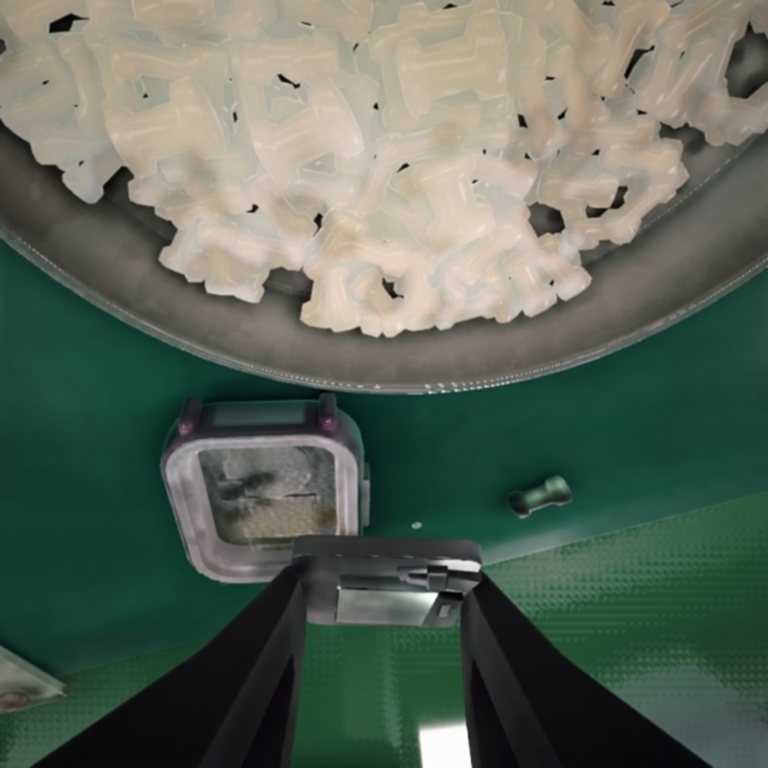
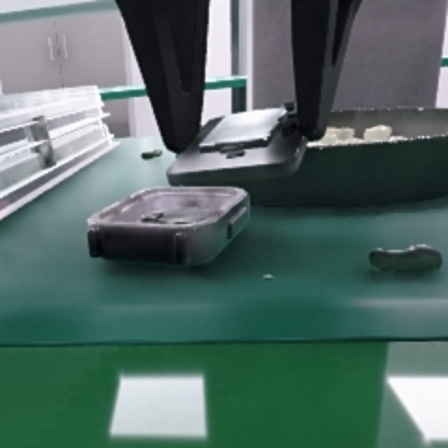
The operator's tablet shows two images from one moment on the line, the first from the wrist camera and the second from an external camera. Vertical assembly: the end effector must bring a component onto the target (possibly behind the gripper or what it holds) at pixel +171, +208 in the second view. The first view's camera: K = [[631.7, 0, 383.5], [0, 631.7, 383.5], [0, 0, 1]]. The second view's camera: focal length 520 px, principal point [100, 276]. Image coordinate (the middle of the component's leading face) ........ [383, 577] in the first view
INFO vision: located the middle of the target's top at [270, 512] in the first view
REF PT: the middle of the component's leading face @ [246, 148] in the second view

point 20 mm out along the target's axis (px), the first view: [263, 608]
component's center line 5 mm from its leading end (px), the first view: [383, 606]
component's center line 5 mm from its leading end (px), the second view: [243, 129]
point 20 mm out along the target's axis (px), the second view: [167, 133]
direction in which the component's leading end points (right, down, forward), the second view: [0.29, 0.83, 0.48]
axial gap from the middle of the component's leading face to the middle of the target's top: 16 mm
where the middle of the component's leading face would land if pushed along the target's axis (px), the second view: [246, 210]
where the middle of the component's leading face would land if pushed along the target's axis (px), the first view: [377, 506]
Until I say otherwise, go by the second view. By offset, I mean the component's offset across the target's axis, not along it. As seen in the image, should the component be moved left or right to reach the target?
Left
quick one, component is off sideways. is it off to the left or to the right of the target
to the right
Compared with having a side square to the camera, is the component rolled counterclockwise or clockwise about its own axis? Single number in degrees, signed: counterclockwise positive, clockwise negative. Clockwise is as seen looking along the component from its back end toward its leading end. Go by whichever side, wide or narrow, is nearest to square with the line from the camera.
-17
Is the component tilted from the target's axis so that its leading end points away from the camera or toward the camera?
away
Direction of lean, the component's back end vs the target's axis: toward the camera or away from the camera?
toward
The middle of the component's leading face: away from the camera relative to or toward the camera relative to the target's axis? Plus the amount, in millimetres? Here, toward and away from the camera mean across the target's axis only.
7 mm toward
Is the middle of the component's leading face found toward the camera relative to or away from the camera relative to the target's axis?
toward
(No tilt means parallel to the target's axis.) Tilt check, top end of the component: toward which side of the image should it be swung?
Right
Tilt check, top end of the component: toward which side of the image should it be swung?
Right
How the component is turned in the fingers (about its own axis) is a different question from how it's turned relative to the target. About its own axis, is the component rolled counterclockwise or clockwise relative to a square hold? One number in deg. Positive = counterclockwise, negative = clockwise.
-1
